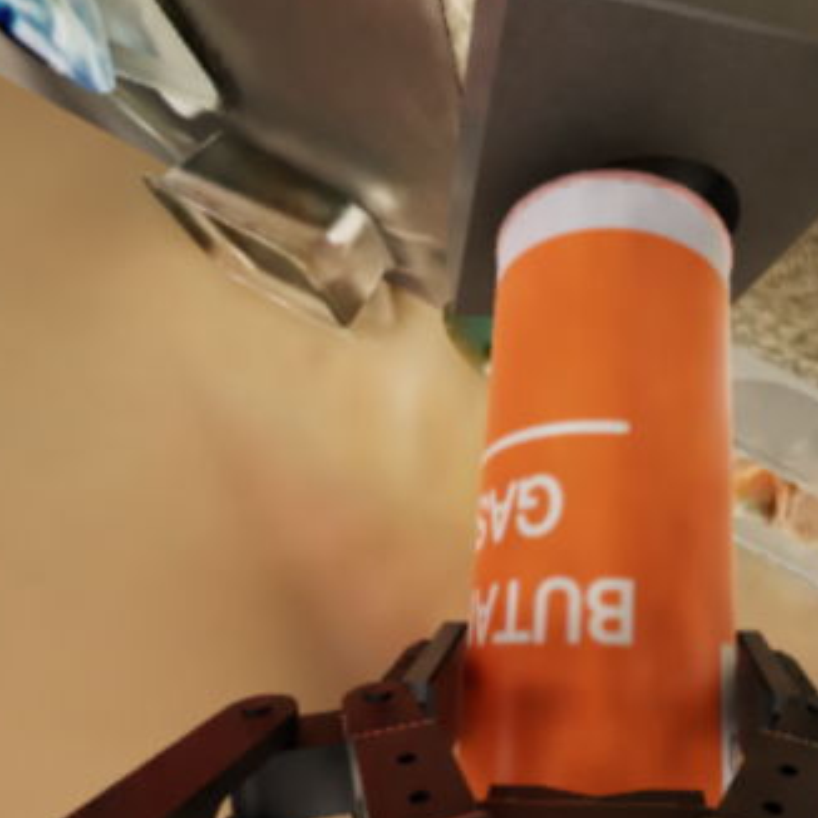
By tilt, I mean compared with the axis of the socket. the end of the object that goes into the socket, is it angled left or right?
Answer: right
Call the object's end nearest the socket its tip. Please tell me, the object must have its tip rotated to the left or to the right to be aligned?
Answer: To the left.
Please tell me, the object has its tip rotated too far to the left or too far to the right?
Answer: Too far to the right.
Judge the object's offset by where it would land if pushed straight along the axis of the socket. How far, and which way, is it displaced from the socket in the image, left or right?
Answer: 6 mm left
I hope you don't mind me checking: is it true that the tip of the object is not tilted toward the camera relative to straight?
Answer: Yes
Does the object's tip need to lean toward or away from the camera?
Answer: It needs to lean toward the camera.
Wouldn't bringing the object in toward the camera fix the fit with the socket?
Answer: No
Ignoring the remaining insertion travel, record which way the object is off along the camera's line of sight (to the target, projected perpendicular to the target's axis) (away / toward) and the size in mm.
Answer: Toward, 15 mm
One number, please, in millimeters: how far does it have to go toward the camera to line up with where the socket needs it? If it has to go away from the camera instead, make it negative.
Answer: -15 mm
